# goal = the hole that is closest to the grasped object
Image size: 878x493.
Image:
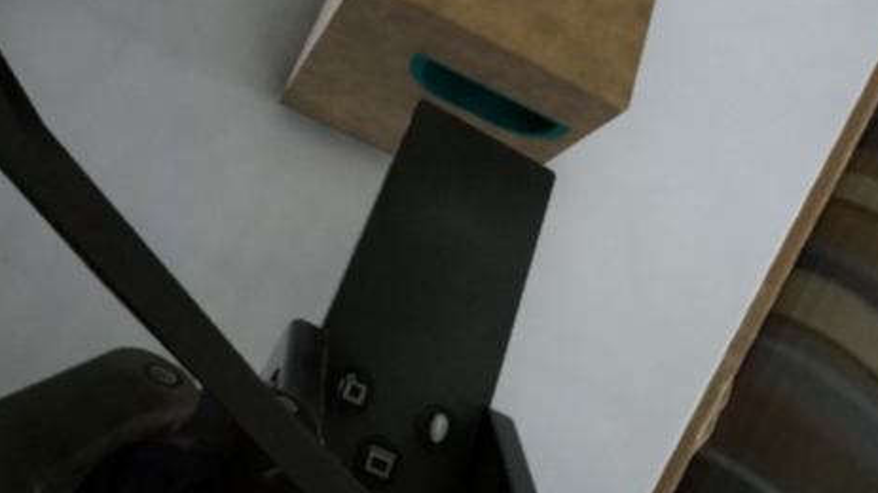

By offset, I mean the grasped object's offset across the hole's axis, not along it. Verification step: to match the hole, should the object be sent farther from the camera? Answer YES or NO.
YES

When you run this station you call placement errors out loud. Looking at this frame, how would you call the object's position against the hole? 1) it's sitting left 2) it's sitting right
2

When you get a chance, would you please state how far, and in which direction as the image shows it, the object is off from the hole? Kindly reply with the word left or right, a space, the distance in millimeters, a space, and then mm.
right 2 mm

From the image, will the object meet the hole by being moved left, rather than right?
Yes

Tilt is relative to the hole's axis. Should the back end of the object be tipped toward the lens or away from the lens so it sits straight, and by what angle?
Away from the lens, 9°

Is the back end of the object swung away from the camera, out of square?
No

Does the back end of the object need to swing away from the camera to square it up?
Yes
